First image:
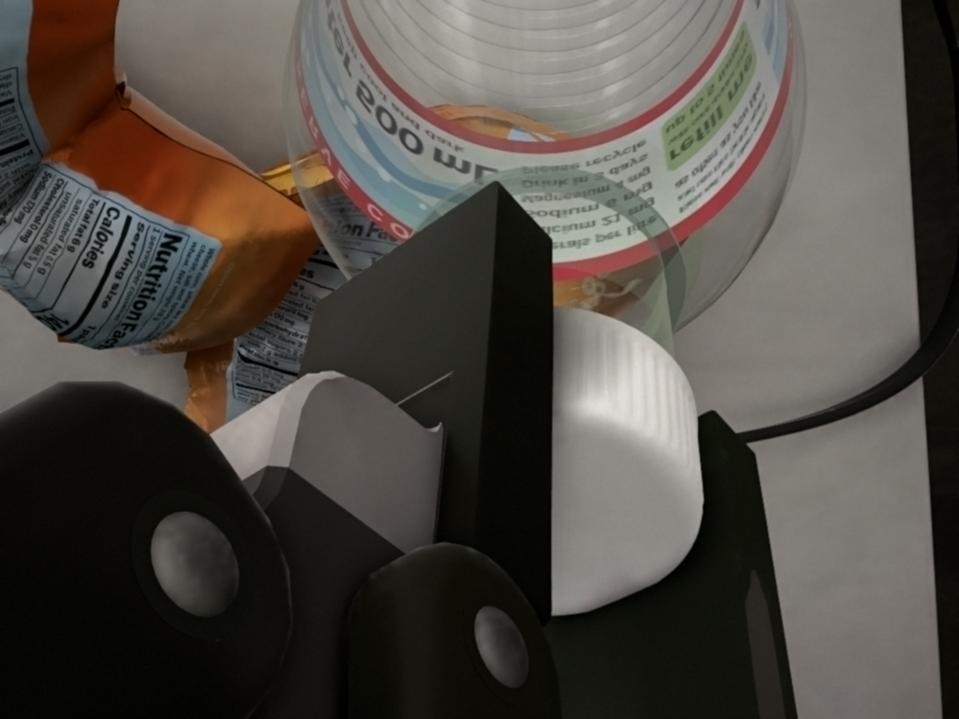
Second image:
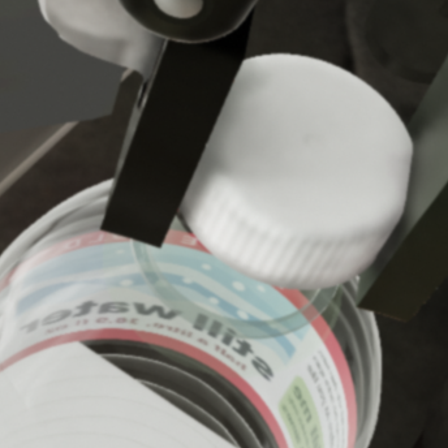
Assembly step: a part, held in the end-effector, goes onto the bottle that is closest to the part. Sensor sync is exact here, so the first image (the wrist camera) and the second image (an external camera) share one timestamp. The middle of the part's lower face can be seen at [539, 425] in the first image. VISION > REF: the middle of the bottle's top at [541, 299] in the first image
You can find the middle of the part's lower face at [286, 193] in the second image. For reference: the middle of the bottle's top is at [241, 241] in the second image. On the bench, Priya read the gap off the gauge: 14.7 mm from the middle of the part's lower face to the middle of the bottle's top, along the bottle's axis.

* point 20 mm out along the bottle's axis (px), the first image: [542, 445]
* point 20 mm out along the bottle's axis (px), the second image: [283, 151]
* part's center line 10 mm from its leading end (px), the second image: [310, 146]
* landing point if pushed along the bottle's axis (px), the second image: [254, 256]
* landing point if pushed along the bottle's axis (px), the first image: [539, 321]
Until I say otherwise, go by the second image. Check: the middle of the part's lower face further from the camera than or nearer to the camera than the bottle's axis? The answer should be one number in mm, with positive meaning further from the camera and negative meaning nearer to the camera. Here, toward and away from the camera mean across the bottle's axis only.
-1.4
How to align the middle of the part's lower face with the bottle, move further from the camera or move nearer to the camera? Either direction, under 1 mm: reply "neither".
further
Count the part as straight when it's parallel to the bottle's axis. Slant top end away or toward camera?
away
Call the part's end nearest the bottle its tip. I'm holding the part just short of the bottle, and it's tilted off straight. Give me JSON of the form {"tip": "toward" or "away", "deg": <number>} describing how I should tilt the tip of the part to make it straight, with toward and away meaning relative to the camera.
{"tip": "toward", "deg": 2}
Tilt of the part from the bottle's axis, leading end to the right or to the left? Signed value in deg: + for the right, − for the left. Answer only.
-1
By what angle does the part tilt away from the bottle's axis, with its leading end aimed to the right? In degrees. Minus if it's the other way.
-1
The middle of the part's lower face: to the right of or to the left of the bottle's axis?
right
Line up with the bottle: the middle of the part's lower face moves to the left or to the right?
left
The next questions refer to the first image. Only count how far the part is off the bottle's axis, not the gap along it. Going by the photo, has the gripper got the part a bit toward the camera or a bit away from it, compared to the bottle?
A bit away from the camera, 2.7 mm.
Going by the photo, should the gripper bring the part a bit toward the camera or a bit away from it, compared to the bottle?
A bit toward the camera, 2.7 mm.
